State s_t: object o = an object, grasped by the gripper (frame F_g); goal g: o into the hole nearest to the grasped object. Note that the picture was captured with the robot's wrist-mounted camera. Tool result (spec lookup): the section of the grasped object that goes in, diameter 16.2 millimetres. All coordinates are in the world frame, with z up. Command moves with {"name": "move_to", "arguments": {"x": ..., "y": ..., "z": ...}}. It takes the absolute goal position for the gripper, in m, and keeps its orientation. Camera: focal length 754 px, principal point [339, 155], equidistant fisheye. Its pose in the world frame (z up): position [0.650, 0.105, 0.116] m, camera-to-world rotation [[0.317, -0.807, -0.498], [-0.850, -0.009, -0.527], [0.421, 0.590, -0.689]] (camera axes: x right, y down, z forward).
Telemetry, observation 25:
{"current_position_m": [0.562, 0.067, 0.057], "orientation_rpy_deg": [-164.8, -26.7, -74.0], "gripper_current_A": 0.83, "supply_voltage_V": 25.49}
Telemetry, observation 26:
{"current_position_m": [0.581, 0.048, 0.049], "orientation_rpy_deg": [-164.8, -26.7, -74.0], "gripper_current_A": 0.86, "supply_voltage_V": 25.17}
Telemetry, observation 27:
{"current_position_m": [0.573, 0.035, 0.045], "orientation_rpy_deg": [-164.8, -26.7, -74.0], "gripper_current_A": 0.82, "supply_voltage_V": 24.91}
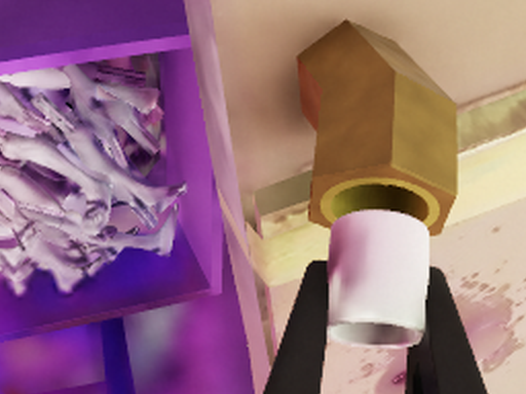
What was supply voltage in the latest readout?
24.91 V
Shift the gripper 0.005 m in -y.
{"name": "move_to", "arguments": {"x": 0.573, "y": 0.030, "z": 0.045}}
